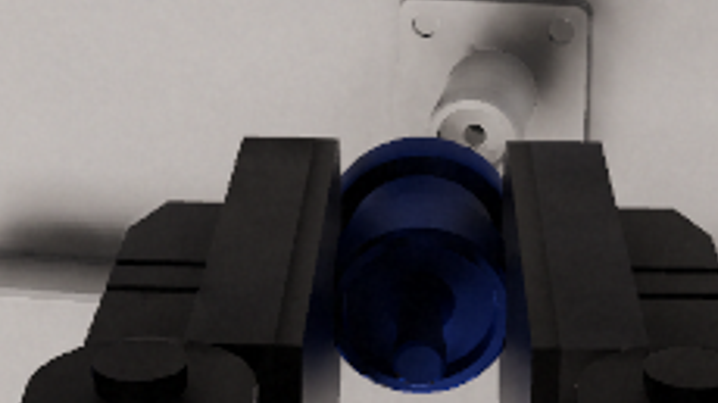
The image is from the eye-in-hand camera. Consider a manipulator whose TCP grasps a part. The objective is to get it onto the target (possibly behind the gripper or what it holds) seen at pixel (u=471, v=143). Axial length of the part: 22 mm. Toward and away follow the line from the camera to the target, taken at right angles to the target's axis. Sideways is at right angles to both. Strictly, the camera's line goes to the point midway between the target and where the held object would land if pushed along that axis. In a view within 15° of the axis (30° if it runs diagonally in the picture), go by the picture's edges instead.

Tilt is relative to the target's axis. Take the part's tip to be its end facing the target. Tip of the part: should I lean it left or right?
Right.
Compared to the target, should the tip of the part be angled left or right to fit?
Right.
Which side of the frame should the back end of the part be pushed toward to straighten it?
Left
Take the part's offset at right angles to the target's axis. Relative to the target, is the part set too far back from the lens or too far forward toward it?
Too far forward toward the lens, 1.6 mm.
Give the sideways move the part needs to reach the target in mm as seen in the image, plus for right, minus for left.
+1.3 mm
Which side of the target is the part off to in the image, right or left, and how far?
Left, 1.3 mm
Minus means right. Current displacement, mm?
1.3 mm
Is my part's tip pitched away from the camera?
No.
